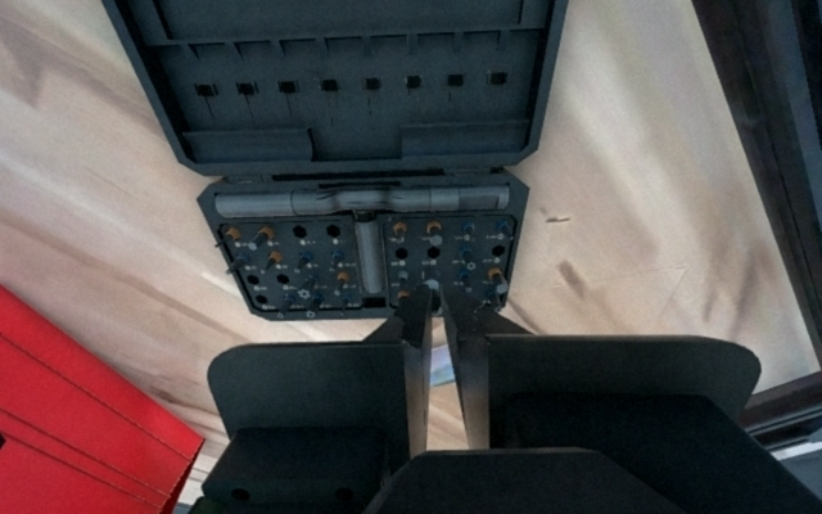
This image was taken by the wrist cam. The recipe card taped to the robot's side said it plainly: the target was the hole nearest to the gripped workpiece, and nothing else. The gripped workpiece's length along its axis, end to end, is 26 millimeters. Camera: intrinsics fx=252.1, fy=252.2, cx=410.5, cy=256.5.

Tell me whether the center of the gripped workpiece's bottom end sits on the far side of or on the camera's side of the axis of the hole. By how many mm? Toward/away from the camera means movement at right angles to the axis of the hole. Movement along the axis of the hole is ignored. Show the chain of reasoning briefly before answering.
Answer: Leading end at (429, 271), hole at (433, 252)
Gap along the axis ≈ 24.6 mm
Pushed straight in, it lands at (426, 246)
Its miss has a component of 7.3 px towards the camera
Scale that way ≈ 1.58 px/mm
Offset = 7.3 / 1.58 = 4.6 mm
So: 4.6 mm to the camera's side
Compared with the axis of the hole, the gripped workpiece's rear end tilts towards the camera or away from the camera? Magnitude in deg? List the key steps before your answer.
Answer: Leading end at (429, 271)
20 mm back along its center line: (433, 302)
If it were straight, that would be at (432, 299)
The difference has a component of 2.8 px away from the camera
At about 1.94 px/mm, that's 2.8 / 1.94 = 1.4 mm
Its rear end leans asin(1.4 / 20) = 4° that way, so its leading end points towards the camera
So: 4° away
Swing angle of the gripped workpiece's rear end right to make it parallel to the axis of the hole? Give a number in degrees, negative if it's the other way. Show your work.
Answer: Leading end at (429, 271)
20 mm back along its center line: (433, 302)
If it were straight, that would be at (432, 299)
The difference has a component of 0.3 px right
At about 2.52 px/mm, that's 0.3 / 2.52 = 0.1 mm
Its rear end leans asin(0.1 / 20) = 0° that way
So: 0
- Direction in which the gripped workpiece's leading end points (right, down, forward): [-0.02, -0.57, 0.82]
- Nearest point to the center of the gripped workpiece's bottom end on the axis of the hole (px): (437, 278)
